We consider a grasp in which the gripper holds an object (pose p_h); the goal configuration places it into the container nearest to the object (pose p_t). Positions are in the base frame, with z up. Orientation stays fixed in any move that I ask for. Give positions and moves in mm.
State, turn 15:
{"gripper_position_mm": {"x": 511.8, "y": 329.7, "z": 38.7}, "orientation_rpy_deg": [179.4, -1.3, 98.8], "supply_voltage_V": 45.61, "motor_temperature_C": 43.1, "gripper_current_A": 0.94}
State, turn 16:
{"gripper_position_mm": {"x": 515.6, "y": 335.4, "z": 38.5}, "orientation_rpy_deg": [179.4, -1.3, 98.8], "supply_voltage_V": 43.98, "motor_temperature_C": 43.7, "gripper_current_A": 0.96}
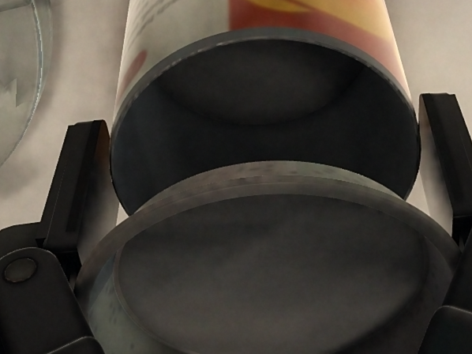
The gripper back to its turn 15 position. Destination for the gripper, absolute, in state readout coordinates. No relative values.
{"x": 511.8, "y": 329.7, "z": 38.7}
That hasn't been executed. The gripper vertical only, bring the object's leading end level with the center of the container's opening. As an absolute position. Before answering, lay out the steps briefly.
Now at {"x": 515.6, "y": 335.4, "z": 38.5}
Move by {"x": 0.0, "y": 0.0, "z": -26.3}
x: 515.6 + 0.0 = 515.6
y: 335.4 + 0.0 = 335.4
z: 38.5 - 26.3 = 12.2
Final answer: {"x": 515.6, "y": 335.4, "z": 12.2}
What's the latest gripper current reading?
0.96 A
